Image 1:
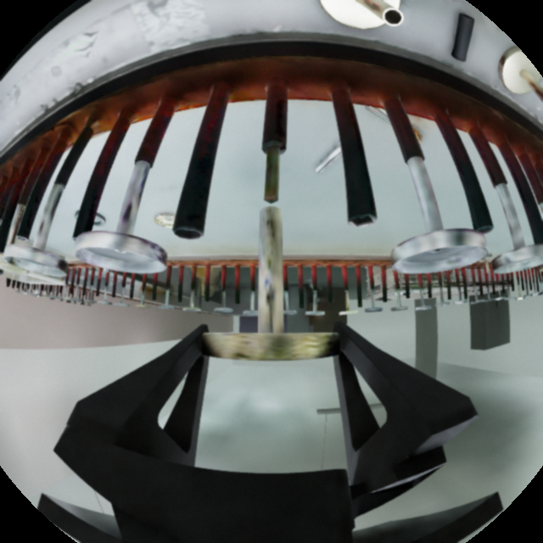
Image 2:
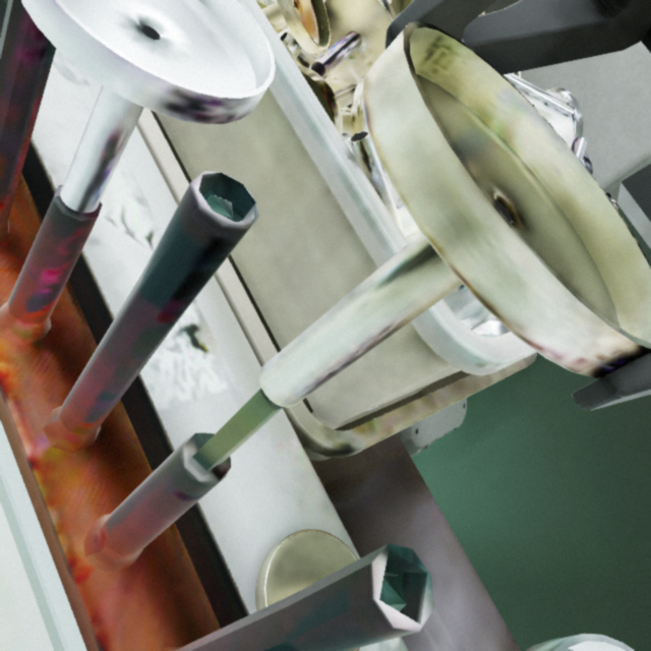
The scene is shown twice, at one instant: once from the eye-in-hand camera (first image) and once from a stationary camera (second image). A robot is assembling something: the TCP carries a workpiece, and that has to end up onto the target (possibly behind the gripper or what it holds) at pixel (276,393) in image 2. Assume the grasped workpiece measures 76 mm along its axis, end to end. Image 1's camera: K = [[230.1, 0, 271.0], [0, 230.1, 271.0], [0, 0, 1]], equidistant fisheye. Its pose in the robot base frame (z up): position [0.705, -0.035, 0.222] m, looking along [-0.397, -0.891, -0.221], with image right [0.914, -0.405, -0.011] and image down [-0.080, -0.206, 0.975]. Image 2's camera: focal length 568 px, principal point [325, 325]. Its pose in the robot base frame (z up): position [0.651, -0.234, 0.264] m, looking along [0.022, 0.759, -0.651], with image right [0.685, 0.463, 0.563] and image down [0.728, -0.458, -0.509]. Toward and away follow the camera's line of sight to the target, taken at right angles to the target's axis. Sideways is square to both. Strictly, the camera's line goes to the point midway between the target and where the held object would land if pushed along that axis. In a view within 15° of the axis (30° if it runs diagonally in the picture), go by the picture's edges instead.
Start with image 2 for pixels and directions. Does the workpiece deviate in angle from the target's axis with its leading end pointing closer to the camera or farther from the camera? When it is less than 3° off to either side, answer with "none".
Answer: Closer
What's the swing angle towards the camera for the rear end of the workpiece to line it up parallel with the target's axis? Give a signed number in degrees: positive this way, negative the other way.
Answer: 4
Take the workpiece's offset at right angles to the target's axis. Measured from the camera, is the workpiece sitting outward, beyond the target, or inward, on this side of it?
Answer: Inward
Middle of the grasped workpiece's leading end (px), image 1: [270, 212]
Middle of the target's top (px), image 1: [271, 200]
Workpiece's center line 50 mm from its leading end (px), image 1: [270, 301]
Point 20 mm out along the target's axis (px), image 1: [270, 232]
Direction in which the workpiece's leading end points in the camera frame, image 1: [0.00, -0.96, 0.29]
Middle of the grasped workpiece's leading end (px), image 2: [280, 384]
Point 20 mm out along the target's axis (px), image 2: [320, 356]
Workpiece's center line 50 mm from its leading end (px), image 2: [430, 266]
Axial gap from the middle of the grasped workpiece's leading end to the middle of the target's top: 6.2 mm
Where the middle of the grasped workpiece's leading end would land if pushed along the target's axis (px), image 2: [267, 395]
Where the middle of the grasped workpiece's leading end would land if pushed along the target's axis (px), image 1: [270, 202]
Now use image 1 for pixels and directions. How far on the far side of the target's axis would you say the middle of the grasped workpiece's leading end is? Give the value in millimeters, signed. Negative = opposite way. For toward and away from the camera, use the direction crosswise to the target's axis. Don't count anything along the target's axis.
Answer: 2.7
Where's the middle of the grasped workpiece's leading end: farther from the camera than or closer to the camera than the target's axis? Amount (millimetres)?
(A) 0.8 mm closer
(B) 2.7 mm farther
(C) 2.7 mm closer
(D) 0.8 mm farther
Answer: B
